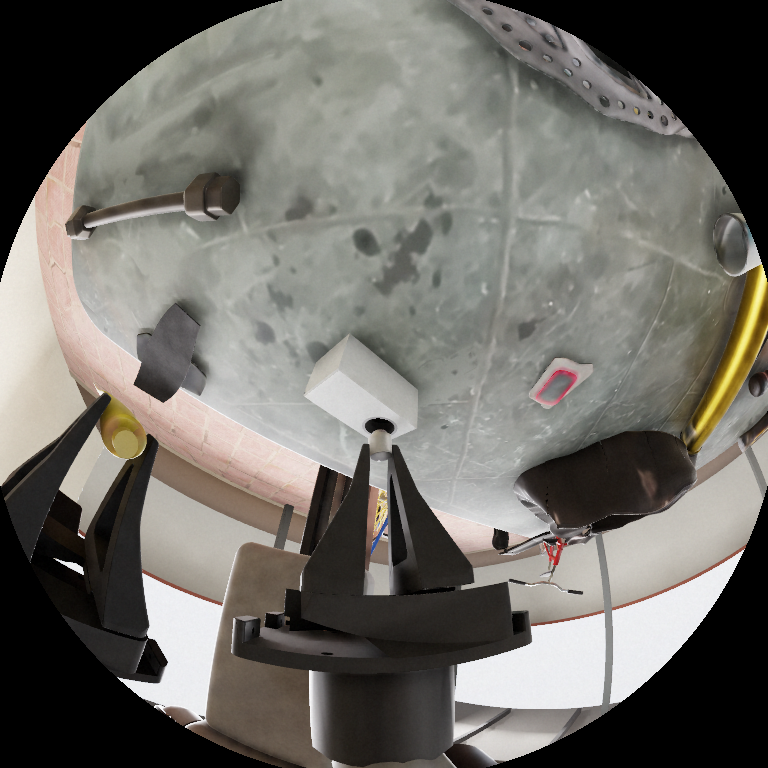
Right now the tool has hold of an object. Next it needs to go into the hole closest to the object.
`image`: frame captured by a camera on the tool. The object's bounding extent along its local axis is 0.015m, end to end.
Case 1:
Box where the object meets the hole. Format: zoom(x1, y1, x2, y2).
zoom(330, 390, 430, 490)
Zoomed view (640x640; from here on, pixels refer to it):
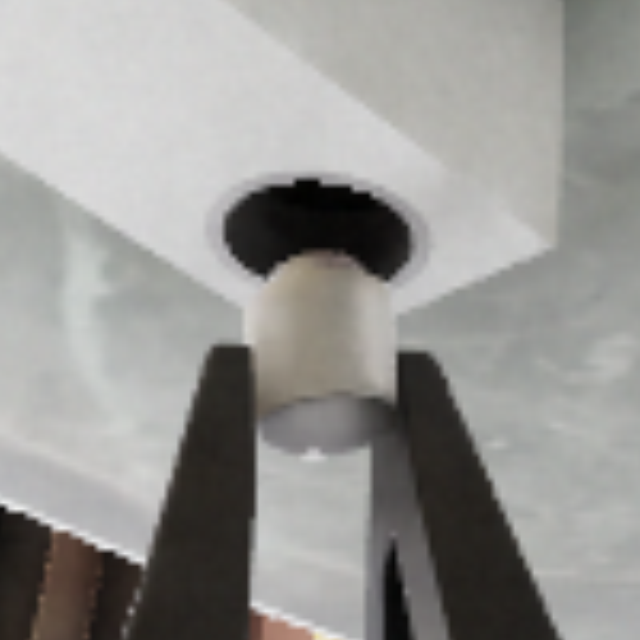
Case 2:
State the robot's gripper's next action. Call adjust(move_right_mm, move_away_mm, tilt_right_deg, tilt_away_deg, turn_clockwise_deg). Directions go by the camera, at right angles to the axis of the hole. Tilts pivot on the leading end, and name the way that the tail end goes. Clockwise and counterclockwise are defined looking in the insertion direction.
adjust(-0.2, 0.4, -11, -1, 0)
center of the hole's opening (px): [317, 239]
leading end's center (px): [315, 274]
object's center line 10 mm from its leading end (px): [326, 379]
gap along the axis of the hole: 3.9 mm
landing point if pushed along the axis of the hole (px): [320, 237]
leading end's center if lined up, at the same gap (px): [312, 277]
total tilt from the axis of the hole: 11 deg
